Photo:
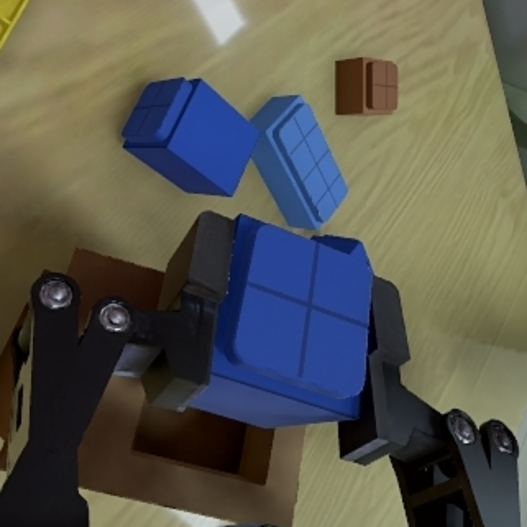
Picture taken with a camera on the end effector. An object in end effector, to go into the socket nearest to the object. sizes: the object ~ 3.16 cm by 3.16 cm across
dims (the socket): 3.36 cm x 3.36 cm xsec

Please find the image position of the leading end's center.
(222, 345)
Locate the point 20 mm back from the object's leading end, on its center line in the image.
(256, 329)
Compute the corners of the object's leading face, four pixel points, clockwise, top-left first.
(180, 266), (287, 304), (267, 429), (144, 393)
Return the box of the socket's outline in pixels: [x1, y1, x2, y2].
[129, 311, 288, 486]
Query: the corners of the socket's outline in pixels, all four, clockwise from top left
(168, 311), (288, 344), (265, 486), (129, 454)
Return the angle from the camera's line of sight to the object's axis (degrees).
23.8
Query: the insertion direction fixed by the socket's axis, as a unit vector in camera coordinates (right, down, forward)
[-0.25, 0.39, 0.89]
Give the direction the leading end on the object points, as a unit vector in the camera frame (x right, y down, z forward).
[-0.39, 0.43, 0.82]
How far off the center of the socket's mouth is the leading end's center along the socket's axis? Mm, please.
Hard to tell when looking along the axis: roughly 0 to 14 mm. A side view would help.
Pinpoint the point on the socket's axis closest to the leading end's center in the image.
(218, 394)
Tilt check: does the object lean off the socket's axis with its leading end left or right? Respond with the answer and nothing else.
Left
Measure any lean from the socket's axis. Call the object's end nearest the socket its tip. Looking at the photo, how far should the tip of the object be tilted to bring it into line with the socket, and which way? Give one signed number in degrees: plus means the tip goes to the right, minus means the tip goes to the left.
8.4°
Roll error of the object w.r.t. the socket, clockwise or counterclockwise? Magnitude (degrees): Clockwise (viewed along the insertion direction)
1.2 degrees clockwise
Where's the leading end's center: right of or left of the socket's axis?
Right
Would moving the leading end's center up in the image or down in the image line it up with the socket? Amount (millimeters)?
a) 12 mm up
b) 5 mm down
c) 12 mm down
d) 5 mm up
c
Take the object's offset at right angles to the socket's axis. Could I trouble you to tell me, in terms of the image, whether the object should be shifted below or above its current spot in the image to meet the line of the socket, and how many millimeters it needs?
Below, 12 mm
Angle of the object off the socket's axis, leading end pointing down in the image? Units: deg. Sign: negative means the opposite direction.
3.4
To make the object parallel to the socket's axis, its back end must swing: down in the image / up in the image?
Down
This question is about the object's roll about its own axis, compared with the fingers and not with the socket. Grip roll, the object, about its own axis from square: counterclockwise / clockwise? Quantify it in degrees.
0.1 degrees clockwise
